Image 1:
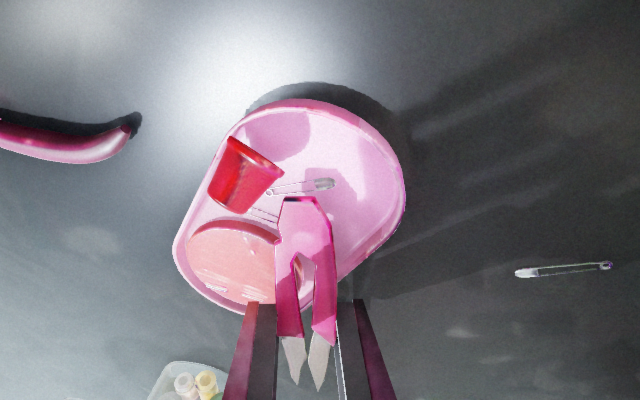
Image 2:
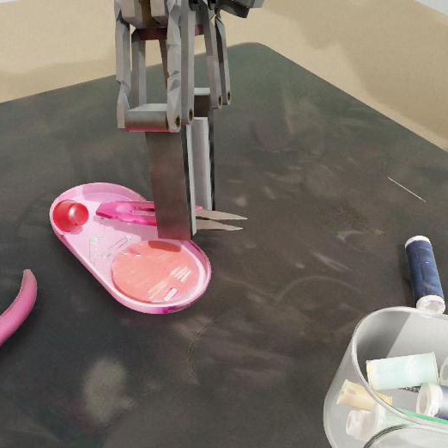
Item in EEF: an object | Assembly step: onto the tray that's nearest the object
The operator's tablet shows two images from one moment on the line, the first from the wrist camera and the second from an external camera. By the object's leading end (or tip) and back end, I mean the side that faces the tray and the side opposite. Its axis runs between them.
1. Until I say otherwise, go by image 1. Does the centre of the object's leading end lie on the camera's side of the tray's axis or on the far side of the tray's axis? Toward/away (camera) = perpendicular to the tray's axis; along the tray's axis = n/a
far side
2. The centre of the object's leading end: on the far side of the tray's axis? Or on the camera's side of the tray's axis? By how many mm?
14.1 mm to the far side
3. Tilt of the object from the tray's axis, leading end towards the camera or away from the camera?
away
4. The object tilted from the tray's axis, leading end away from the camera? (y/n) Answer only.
yes
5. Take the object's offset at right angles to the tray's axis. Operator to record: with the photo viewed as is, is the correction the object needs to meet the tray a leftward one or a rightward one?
Leftward
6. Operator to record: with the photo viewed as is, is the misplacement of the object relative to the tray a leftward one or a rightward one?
Rightward
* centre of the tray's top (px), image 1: (270, 240)
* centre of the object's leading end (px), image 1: (307, 304)
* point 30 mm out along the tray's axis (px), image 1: (241, 305)
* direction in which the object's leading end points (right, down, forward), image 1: [0.18, -0.47, 0.87]
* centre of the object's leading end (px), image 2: (169, 217)
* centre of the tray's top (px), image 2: (128, 238)
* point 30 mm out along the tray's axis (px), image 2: (129, 199)
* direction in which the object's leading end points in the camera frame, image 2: [0.08, 0.75, 0.66]
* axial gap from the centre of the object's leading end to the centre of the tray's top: 11.8 mm
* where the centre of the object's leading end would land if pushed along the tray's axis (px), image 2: (168, 231)
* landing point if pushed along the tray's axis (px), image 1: (314, 280)
